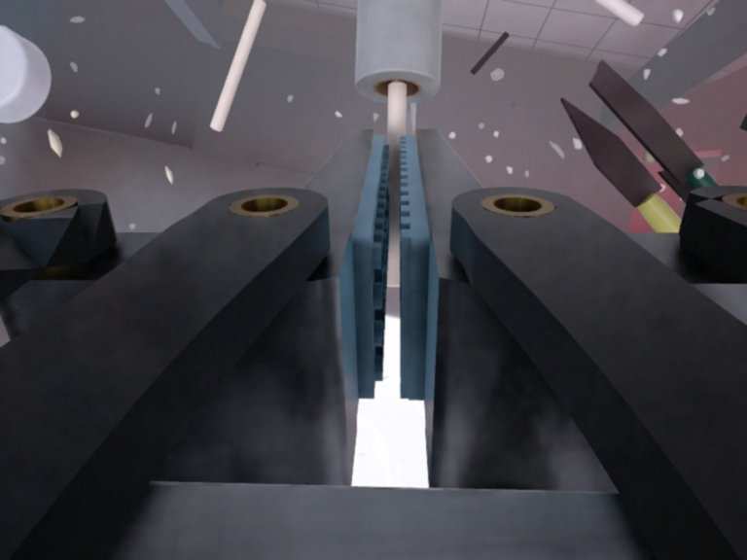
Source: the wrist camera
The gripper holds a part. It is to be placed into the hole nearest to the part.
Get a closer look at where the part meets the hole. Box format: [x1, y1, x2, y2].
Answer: [330, 10, 510, 190]
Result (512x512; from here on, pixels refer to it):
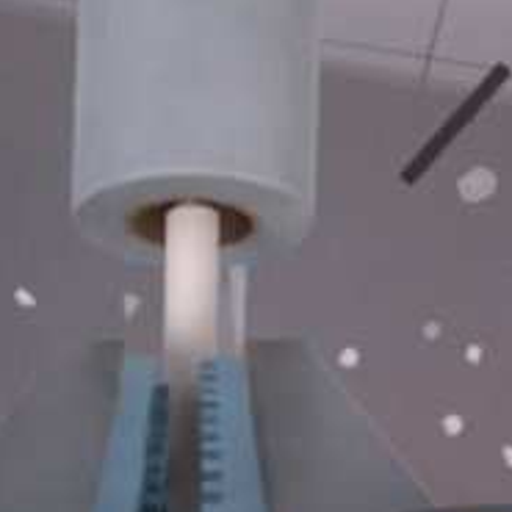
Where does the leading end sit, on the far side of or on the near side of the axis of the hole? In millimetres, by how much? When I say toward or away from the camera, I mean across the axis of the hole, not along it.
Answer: 3.5 mm to the near side
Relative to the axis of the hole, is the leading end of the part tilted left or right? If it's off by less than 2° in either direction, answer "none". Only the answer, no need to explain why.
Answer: none
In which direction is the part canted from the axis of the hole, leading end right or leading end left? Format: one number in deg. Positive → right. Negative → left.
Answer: -1
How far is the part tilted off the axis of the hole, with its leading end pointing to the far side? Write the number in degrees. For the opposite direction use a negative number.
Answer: -2
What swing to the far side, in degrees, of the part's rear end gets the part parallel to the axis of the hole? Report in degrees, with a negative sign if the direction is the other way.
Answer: -2
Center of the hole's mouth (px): (192,225)
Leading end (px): (192,209)
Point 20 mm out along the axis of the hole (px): (183,468)
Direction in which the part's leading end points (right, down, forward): [0.02, -1.00, -0.01]
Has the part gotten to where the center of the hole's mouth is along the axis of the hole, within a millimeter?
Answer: Yes
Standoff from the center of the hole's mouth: 0.2 mm
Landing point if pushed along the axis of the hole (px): (192,207)
